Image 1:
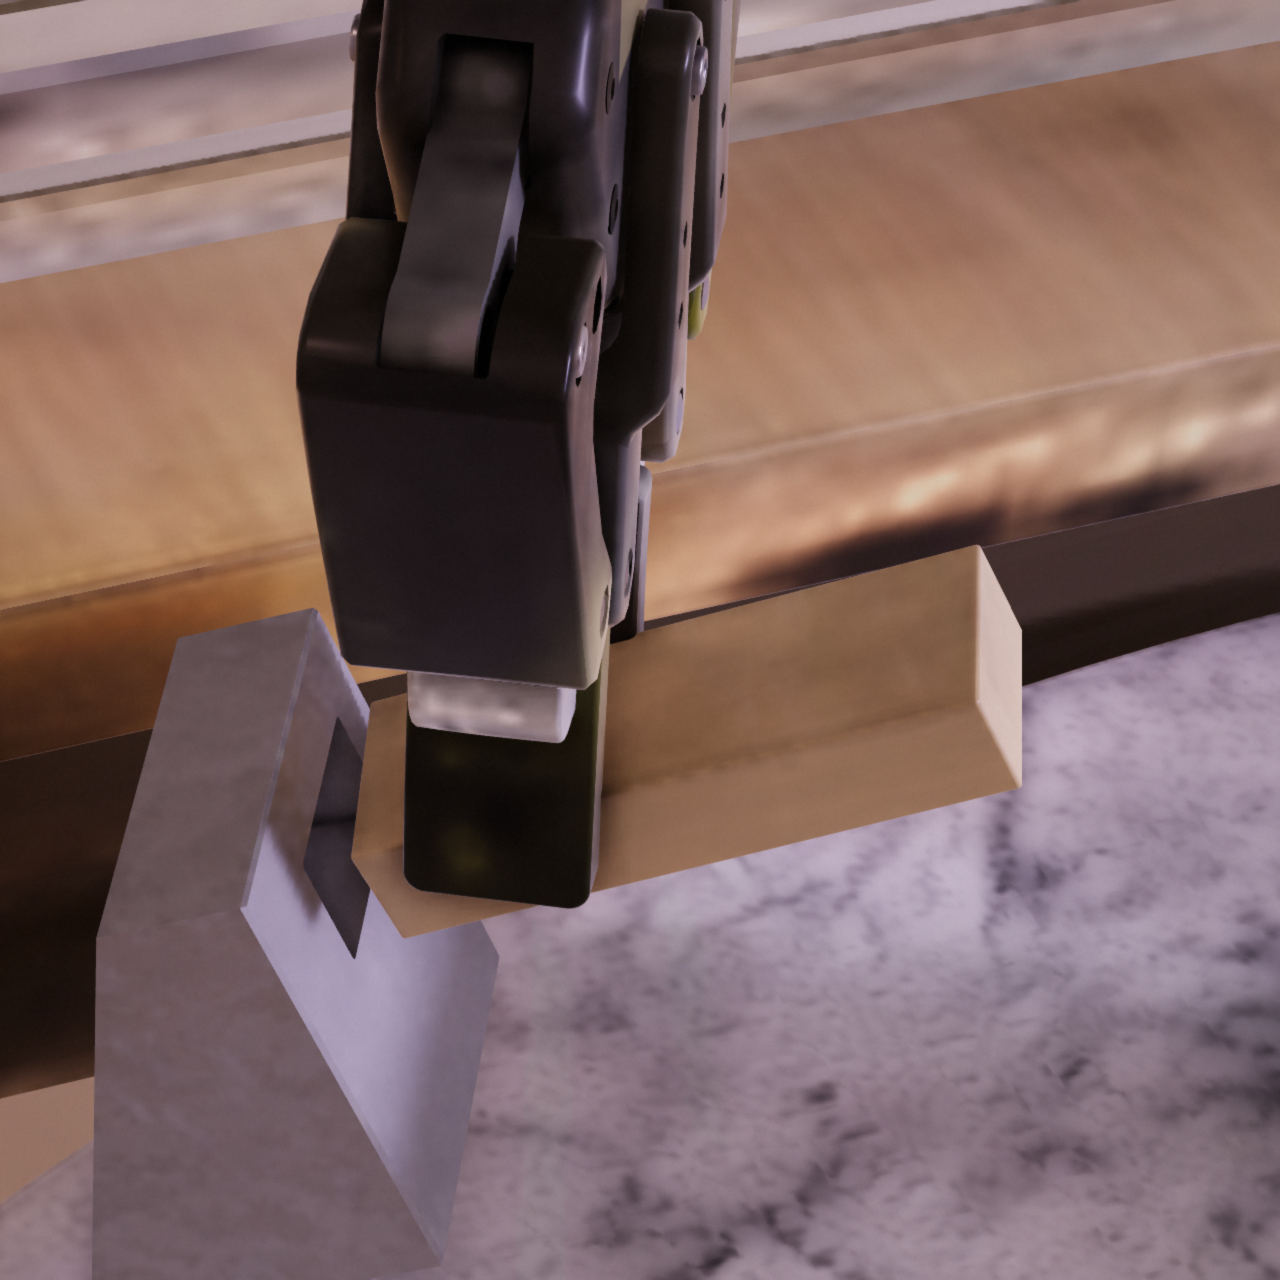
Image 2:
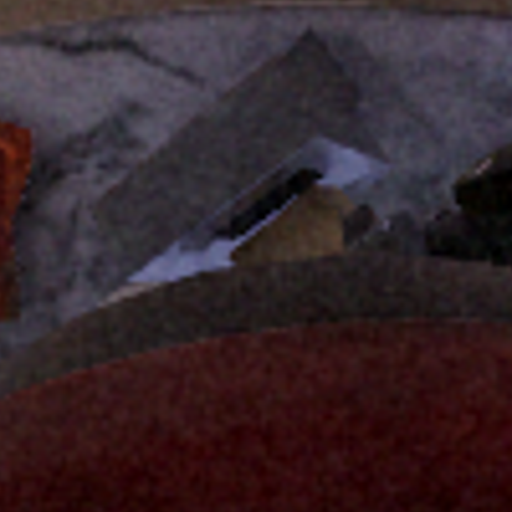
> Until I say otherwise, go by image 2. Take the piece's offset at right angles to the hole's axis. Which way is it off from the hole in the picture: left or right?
Right
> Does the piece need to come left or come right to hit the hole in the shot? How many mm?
Left, 1.6 mm
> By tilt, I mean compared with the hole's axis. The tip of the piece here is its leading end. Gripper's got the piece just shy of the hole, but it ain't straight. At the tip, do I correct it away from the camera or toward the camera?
Toward
